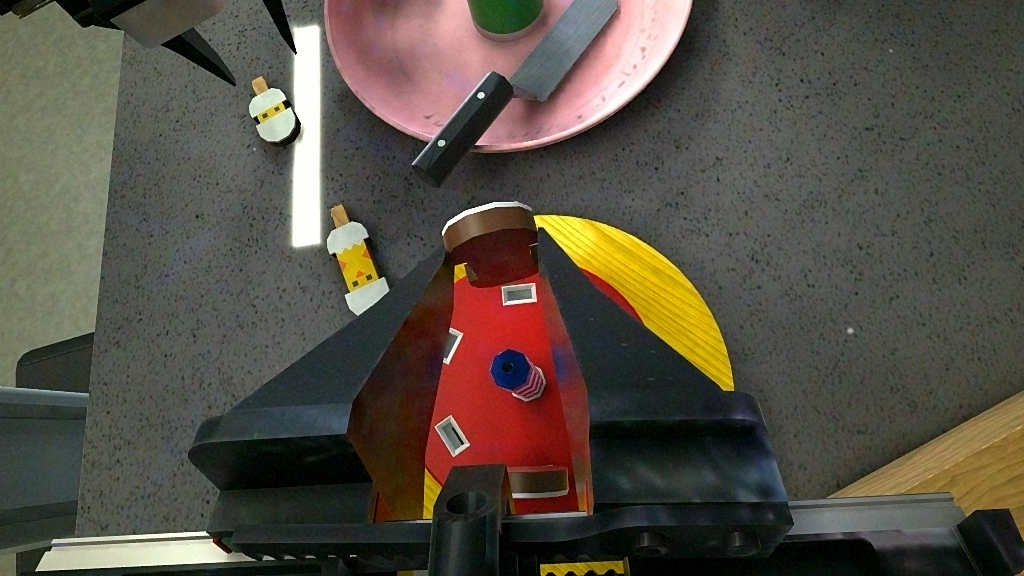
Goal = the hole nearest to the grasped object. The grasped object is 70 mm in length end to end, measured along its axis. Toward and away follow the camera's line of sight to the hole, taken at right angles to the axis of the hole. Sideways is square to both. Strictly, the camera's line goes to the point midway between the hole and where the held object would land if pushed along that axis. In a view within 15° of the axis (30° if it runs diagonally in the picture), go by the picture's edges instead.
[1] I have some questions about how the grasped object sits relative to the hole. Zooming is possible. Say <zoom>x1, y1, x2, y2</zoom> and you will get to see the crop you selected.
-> <zoom>470, 220, 570, 320</zoom>
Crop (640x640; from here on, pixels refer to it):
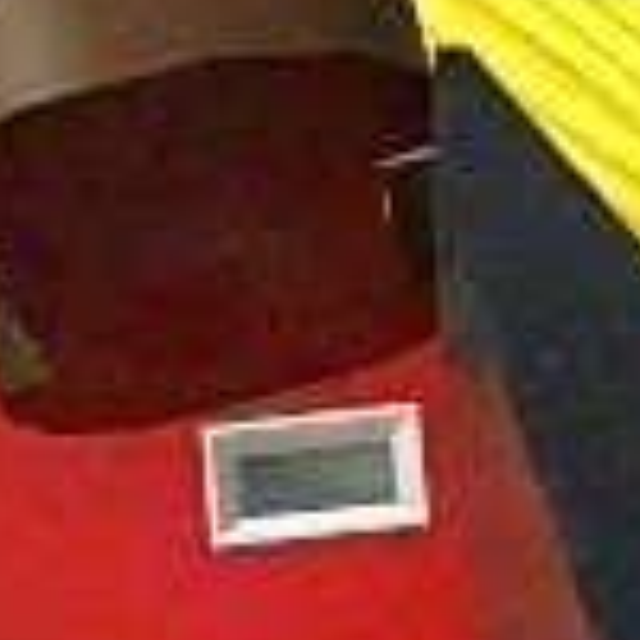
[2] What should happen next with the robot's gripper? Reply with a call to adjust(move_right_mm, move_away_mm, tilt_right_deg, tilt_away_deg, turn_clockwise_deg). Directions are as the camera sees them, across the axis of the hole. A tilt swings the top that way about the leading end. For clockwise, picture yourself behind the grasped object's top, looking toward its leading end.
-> adjust(0.0, -0.4, 0, 2, 9)
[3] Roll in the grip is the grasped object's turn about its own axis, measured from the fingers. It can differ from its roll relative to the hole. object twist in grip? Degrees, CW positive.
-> -11.1°
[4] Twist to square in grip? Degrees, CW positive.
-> +11.1°
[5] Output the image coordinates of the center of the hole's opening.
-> (314, 474)
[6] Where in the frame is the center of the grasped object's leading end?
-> (277, 399)
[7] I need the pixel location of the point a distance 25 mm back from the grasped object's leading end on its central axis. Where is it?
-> (225, 288)
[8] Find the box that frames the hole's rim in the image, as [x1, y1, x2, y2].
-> [219, 420, 410, 528]
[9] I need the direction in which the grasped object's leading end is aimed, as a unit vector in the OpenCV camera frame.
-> [0.11, 0.22, 0.97]
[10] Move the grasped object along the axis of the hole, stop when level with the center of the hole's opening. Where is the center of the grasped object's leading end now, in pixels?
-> (311, 470)
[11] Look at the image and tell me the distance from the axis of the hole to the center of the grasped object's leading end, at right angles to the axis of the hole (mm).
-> 0
